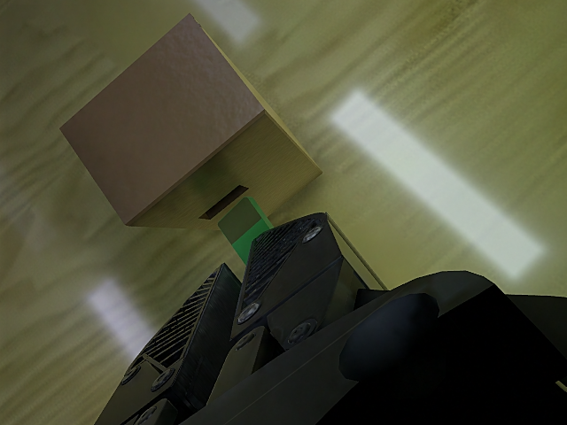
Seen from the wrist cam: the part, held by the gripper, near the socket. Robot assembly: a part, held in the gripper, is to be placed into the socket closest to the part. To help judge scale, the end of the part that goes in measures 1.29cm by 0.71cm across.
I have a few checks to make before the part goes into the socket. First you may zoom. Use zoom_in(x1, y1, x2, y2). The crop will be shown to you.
zoom_in(170, 160, 270, 260)
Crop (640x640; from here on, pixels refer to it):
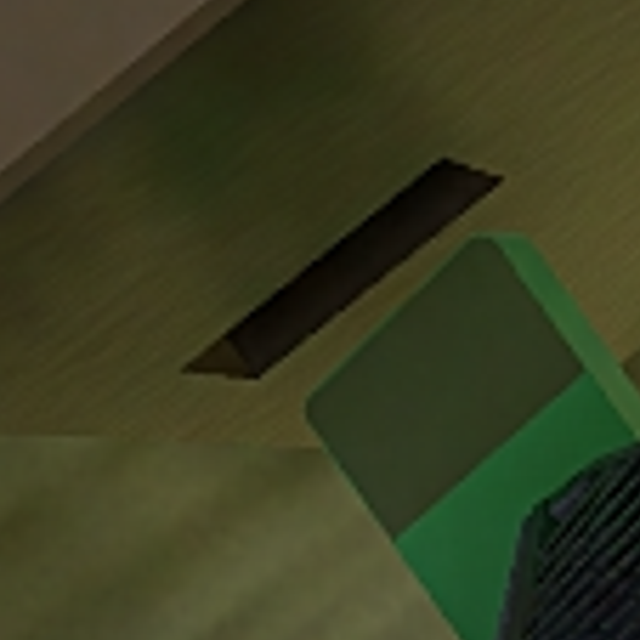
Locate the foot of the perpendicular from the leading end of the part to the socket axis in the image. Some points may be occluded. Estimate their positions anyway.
[379, 318]
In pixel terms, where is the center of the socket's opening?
[346, 273]
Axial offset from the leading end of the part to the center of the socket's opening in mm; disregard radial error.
3 mm
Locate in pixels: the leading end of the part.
[405, 296]
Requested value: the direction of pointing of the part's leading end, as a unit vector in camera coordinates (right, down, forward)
[-0.58, -0.81, 0.06]
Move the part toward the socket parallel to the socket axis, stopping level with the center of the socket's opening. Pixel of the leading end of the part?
[372, 251]
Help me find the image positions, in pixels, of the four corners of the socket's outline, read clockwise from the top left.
[177, 371], [442, 156], [505, 179], [257, 380]
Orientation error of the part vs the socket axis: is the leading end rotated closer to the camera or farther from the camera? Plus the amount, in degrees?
6.3° closer
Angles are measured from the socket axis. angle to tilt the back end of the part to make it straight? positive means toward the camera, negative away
+6.3°
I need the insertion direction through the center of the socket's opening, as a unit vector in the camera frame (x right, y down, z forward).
[-0.59, -0.79, 0.16]
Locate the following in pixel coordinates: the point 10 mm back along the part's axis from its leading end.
[523, 461]
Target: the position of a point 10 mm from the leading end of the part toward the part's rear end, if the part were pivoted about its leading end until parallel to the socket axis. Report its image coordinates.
[524, 458]
